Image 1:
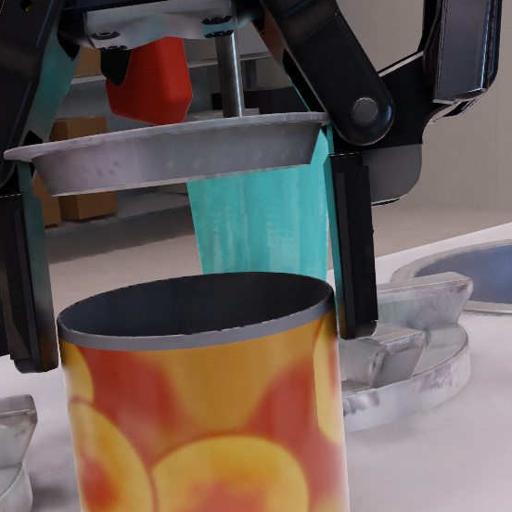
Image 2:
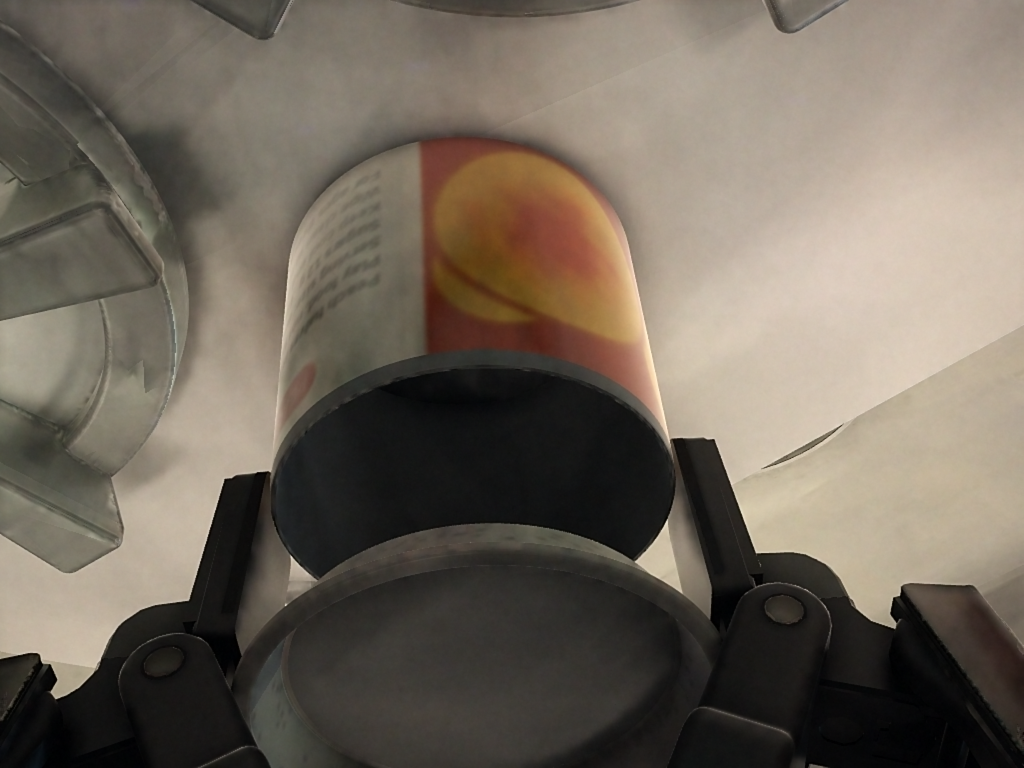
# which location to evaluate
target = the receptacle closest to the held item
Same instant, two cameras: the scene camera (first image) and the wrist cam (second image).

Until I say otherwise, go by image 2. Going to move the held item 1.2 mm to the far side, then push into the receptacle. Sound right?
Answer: No. That move goes the wrong way. Swing the held item's rear end 7° to the far side, pivoting on its leading end. Shift the held item 1.2 mm to the near side. Then slide it straight in.
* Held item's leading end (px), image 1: (179, 180)
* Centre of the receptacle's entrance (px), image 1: (193, 301)
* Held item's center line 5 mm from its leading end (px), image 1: (177, 156)
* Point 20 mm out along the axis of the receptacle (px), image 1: (184, 210)
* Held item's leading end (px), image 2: (483, 665)
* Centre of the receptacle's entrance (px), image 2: (475, 509)
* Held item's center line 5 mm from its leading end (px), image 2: (484, 696)
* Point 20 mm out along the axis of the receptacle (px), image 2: (482, 620)
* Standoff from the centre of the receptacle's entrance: 26.3 mm
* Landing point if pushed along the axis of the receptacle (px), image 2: (474, 514)
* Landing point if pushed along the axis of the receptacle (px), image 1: (192, 302)
